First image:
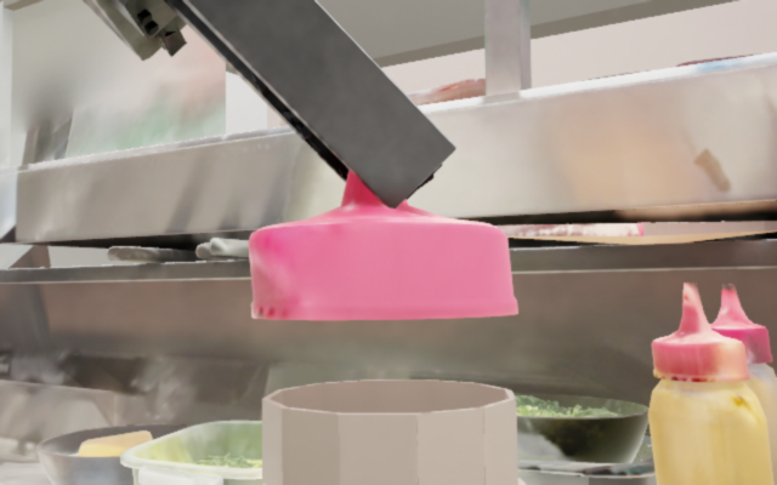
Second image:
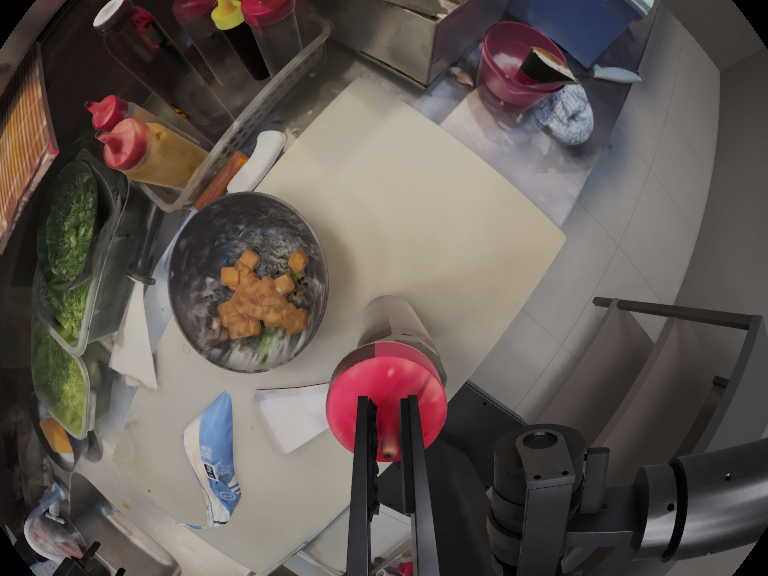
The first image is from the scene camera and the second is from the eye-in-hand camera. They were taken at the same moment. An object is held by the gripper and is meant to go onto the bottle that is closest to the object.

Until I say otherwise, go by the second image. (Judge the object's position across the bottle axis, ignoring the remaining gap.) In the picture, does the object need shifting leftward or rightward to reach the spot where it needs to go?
It needs shifting rightward.
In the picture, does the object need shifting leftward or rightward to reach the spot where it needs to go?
It needs shifting rightward.
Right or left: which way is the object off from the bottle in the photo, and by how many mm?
Left, 10 mm
